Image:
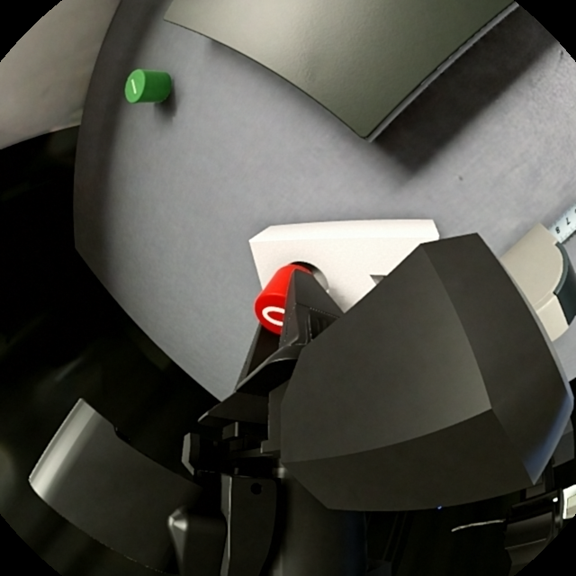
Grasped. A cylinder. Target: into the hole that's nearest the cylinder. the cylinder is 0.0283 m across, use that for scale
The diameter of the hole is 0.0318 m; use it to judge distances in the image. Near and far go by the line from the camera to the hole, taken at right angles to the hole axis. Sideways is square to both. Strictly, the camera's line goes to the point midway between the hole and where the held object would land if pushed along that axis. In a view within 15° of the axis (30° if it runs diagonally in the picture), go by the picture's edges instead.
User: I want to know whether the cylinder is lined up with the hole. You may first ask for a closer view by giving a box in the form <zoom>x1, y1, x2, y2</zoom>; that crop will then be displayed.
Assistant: <zoom>240, 240, 350, 350</zoom>
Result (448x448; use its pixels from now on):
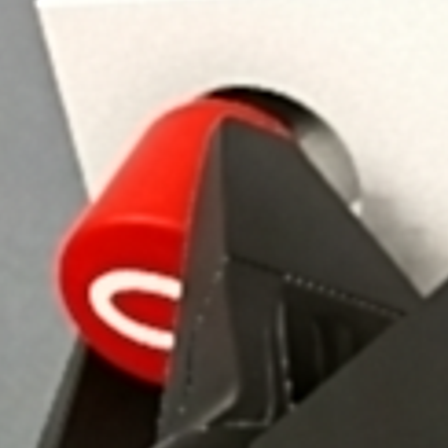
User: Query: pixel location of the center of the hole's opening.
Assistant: (259, 181)
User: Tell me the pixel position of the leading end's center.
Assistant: (228, 182)
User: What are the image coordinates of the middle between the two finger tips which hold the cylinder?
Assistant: (193, 211)
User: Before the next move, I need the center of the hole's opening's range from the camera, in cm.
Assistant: 15.4 cm
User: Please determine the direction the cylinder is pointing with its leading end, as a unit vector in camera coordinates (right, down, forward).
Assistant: [0.33, -0.57, 0.75]
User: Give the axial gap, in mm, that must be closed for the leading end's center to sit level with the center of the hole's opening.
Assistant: 6.8 mm
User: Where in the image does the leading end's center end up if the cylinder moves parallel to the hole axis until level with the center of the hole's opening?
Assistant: (245, 159)
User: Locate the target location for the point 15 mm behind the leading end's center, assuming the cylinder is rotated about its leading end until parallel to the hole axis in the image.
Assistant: (185, 238)
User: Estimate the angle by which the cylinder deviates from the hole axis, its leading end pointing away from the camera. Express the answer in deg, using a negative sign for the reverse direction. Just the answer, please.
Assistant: -1
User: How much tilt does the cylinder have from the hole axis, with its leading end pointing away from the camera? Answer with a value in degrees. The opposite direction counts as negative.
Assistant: -1
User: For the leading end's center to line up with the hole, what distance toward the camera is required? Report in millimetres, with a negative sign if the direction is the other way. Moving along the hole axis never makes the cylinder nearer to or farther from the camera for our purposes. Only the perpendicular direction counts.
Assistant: -1.7
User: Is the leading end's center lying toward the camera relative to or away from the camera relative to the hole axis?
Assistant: toward
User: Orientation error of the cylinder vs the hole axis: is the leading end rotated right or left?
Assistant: left
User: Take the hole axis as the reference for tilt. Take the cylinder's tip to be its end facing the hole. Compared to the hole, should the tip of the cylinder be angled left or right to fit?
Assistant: Right.
